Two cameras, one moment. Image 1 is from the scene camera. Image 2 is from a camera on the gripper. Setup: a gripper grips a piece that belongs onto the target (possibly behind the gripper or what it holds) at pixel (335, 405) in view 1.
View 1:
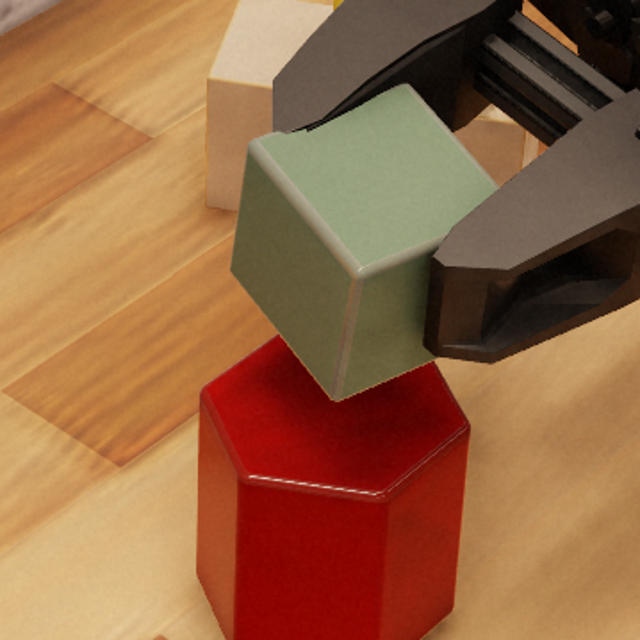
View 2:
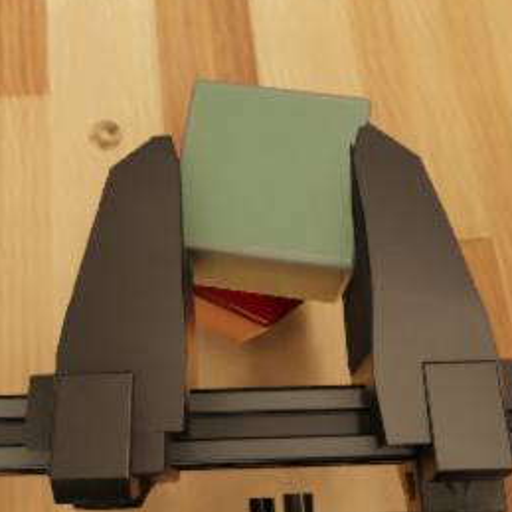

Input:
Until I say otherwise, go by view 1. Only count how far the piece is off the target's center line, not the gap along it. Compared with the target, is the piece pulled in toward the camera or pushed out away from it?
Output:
Pushed out
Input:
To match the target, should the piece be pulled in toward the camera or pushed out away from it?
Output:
Pulled in
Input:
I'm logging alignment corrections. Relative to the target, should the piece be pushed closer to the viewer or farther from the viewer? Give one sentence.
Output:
It should be pushed closer to the viewer.
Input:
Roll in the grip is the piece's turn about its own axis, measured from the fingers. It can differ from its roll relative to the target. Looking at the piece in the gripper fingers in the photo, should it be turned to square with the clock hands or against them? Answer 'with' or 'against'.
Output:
against
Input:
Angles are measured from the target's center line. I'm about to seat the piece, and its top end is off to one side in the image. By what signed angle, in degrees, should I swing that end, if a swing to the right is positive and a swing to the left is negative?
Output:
-6°
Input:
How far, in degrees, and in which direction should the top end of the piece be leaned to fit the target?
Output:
6° to the left
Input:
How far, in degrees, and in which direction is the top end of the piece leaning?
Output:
6° to the right
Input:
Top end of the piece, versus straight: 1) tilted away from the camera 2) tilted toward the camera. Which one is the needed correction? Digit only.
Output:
1
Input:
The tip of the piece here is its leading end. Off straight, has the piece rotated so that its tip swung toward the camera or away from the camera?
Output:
Away from the camera
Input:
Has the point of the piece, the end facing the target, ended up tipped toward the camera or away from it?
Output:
Away from it
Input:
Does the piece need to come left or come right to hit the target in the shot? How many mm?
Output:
Left, 3 mm
